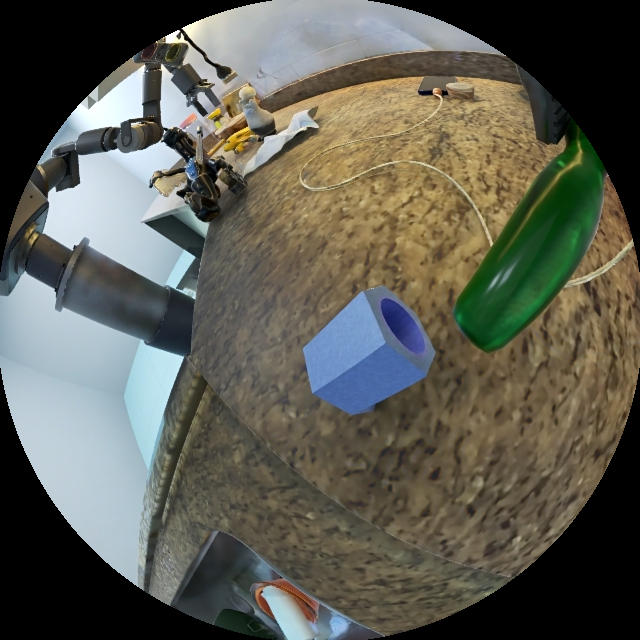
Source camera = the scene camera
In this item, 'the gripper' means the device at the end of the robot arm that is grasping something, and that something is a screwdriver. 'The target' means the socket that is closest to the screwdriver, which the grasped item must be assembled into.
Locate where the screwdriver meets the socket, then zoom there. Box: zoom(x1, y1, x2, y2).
zoom(270, 230, 640, 600)
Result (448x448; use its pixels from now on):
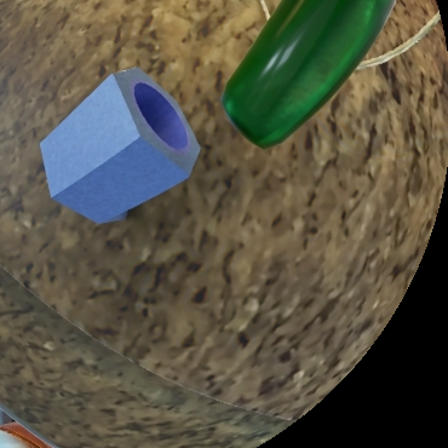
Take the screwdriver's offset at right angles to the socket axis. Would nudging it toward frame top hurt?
No
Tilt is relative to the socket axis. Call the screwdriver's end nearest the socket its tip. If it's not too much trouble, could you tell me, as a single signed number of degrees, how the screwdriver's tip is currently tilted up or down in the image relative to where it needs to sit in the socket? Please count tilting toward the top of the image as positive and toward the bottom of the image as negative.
-9°
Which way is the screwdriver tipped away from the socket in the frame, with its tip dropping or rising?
dropping
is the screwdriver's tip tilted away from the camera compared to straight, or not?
no
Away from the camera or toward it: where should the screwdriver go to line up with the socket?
Away from it
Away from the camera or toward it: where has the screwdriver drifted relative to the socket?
Toward it
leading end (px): (239,129)
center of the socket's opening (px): (162,114)
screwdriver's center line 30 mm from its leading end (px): (320,31)
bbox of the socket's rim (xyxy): [134, 82, 187, 150]
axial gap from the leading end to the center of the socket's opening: 1.9 cm
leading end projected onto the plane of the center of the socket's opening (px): (178,169)
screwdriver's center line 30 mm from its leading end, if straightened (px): (336,47)
